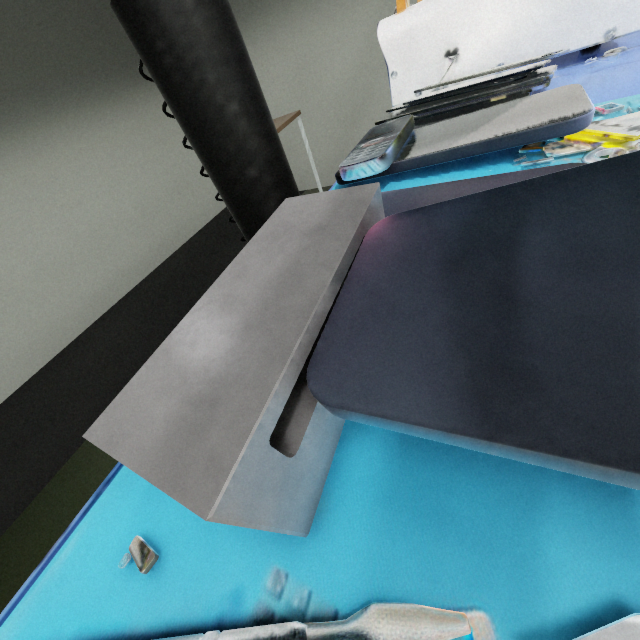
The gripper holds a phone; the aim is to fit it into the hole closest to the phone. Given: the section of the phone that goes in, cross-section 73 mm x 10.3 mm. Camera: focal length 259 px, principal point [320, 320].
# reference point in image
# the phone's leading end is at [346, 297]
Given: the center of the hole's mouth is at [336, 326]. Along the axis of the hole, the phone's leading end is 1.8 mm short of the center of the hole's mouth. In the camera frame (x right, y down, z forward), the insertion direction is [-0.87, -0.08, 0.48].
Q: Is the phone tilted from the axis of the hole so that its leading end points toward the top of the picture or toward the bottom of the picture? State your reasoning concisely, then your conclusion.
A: Leading end at [346, 297]
50 mm back along its center line: [557, 281]
If it were straight, that would be at [549, 307]
The difference has a component of 22.9 px toward the top of the picture
At about 4.63 px/mm, that's 22.9 / 4.63 = 4.9 mm
Its rear end leans asin(4.9 / 50) = 6° that way, so its leading end points toward the bottom of the picture
=> down

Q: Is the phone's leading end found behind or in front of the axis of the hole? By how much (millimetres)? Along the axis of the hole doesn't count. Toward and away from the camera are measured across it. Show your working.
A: Leading end at [346, 297], hole at [336, 326]
Gap along the axis ≈ 1.8 mm
Pushed straight in, it lands at [341, 297]
Its miss has a component of 3.2 px away from the viewer
Scale that way ≈ 1.3 px/mm
Offset = 3.2 / 1.3 = 2.5 mm
=> behind, 2.5 mm

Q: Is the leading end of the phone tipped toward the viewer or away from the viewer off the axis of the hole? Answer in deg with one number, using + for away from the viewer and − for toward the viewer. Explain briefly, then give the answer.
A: If it were straight, the phone would be seen about 67° from end-on
It's seen about 60° from end-on
Its rear end leans 67 - 60 = 7° toward the viewer, so its leading end points away from the viewer
=> 7

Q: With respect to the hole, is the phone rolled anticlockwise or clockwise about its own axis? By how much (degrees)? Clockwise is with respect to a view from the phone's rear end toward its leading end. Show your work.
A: Across its leading end, its midline runs from [340, 286] to [352, 307]
Matched to the hole, that would run from [340, 286] to [352, 308]
So it's rolled about 1° anticlockwise
=> anticlockwise, 1 deg

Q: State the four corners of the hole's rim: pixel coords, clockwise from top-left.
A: [365, 234], [372, 265], [293, 461], [267, 443]

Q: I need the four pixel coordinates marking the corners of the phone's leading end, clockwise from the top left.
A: [367, 226], [375, 248], [318, 395], [299, 377]

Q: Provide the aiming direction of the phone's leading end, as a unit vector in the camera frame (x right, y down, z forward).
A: [-0.81, 0.02, 0.58]

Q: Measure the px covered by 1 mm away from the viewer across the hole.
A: 1.3

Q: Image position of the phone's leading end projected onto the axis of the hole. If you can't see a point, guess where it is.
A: [341, 326]
